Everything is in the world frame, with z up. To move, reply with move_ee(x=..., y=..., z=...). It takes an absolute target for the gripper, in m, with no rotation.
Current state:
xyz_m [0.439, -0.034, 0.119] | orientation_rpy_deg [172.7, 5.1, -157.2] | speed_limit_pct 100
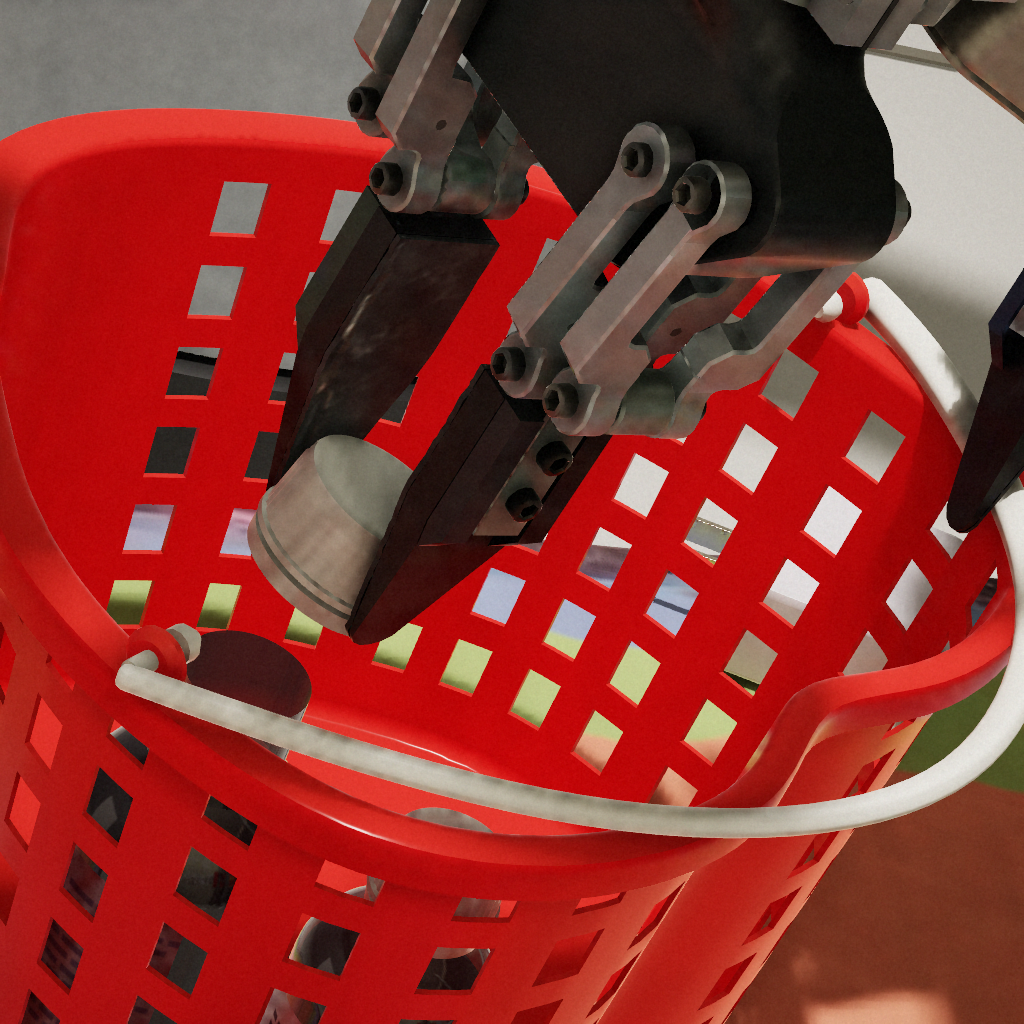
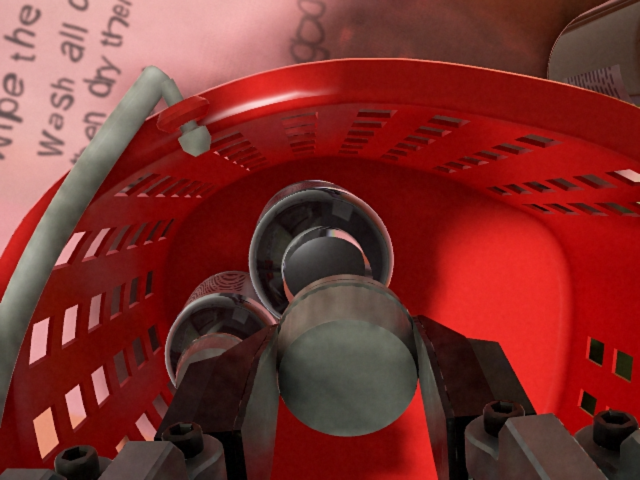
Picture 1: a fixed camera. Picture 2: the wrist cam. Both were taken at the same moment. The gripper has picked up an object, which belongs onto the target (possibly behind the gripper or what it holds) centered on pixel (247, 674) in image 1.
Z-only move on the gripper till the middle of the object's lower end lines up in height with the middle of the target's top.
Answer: move_ee(x=0.439, y=-0.034, z=0.100)
